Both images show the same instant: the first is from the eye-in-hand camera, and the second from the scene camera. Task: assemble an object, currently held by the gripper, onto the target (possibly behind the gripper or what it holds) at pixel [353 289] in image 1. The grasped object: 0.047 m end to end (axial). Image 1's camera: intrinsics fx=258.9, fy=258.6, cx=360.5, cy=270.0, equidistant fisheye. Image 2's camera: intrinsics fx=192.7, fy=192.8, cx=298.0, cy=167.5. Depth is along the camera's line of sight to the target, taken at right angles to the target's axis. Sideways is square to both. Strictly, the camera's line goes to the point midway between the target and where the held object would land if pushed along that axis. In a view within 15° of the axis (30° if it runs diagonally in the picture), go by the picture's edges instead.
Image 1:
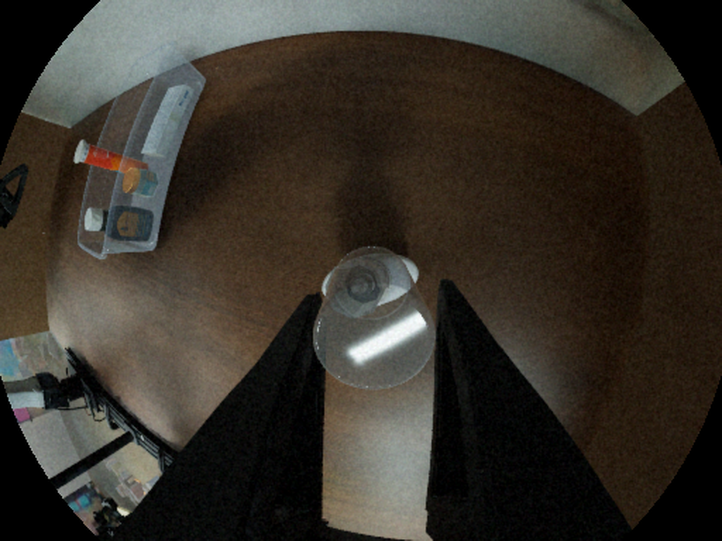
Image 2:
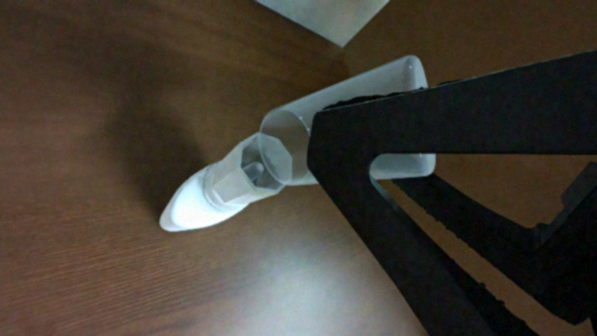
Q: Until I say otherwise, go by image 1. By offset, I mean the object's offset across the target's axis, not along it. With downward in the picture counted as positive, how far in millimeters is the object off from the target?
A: -3 mm

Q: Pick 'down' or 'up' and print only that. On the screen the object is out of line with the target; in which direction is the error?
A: up

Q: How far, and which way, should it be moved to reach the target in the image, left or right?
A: 9 mm left

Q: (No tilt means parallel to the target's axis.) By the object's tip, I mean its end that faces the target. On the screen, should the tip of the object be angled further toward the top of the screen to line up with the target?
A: No

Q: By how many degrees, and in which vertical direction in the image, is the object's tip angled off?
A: 13° up

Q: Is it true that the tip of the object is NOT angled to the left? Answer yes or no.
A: no

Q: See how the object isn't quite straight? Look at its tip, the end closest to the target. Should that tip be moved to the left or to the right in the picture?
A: Right
